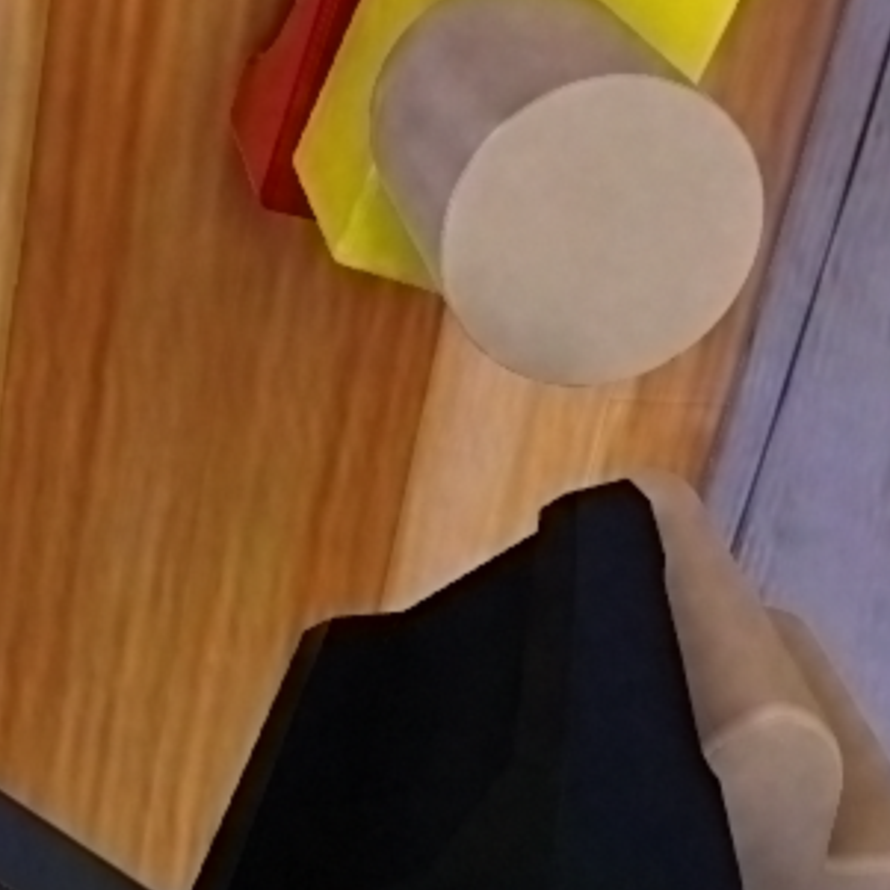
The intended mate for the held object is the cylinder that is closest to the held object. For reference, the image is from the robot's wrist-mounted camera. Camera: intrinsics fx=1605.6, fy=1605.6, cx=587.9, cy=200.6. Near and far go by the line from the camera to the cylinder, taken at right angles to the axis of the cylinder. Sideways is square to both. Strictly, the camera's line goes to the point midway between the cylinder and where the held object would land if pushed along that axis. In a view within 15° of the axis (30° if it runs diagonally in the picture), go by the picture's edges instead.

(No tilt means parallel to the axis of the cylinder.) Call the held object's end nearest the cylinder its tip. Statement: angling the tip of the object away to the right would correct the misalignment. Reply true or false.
false
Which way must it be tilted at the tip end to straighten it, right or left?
left
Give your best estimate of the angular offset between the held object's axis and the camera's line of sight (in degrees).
43
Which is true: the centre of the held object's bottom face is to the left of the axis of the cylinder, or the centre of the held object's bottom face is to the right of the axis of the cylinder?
left
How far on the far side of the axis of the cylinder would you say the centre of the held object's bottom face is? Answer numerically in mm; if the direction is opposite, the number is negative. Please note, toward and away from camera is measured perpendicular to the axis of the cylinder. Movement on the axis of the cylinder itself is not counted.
+14.1
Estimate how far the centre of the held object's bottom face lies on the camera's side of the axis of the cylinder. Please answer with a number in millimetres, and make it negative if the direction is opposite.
-14.1
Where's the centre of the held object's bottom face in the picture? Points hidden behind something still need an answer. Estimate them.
[607, 669]
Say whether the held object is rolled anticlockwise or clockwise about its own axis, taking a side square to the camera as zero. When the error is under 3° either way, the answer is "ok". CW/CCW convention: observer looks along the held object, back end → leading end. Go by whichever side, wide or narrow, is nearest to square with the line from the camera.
anticlockwise
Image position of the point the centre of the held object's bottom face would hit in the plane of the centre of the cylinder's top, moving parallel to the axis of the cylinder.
[505, 467]
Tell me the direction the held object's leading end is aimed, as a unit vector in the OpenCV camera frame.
[-0.26, -0.39, 0.88]
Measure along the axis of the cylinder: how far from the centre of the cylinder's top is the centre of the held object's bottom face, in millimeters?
26.8 mm
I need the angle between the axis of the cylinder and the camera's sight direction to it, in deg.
32
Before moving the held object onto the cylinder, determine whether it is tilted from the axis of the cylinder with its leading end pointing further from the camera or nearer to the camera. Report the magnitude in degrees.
2° further
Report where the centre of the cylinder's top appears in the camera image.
[608, 238]
